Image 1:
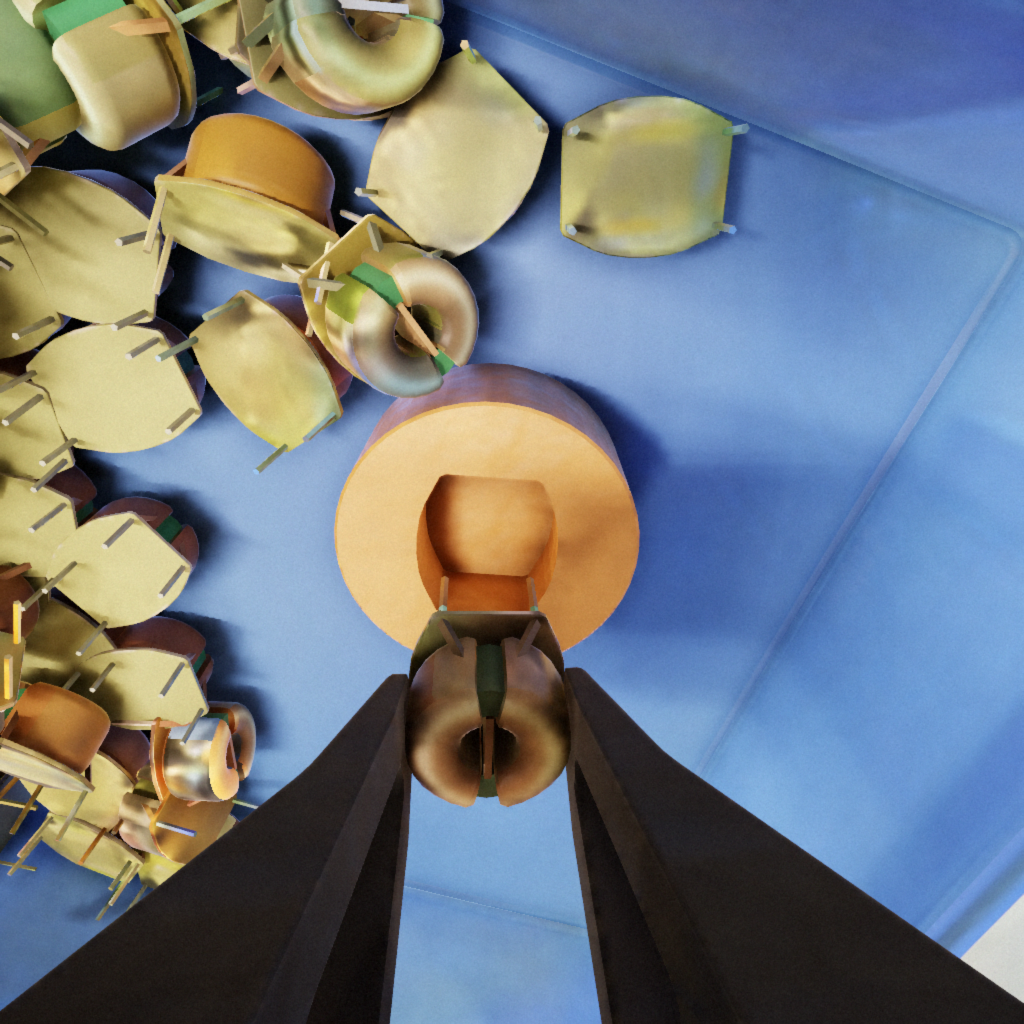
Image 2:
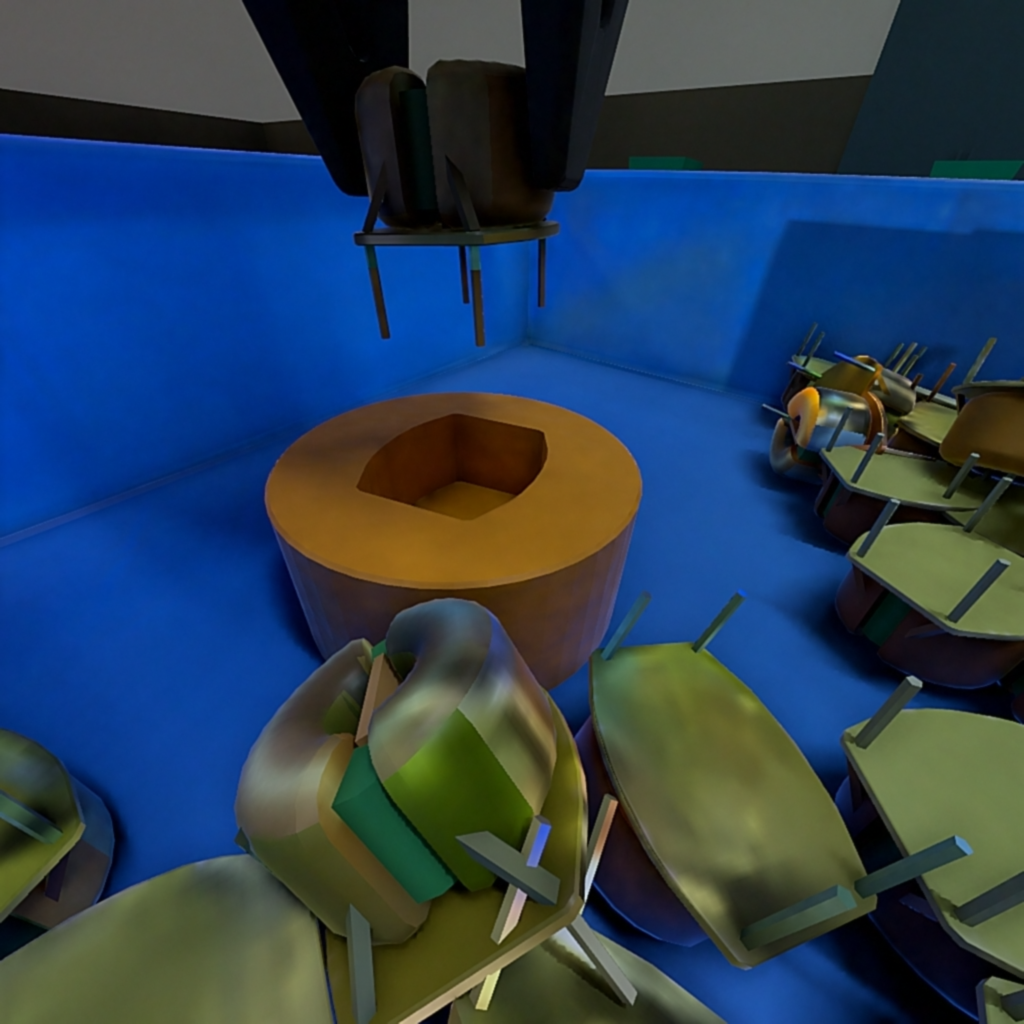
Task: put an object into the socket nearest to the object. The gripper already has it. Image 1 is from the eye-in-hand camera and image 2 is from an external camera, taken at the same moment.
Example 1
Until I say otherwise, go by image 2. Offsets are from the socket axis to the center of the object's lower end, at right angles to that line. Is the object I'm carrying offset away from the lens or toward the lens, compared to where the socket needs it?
It's offset away from the lens.

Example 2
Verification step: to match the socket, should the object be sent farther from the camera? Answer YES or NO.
NO

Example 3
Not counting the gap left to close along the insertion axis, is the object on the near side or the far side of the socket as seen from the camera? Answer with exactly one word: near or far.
far

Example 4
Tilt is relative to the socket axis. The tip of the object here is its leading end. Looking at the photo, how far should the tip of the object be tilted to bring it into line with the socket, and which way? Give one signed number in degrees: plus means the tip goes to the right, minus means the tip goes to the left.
-3.2°

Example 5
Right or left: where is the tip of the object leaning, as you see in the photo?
right

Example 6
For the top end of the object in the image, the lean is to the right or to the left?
left

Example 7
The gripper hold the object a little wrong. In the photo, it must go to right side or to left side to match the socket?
Left side
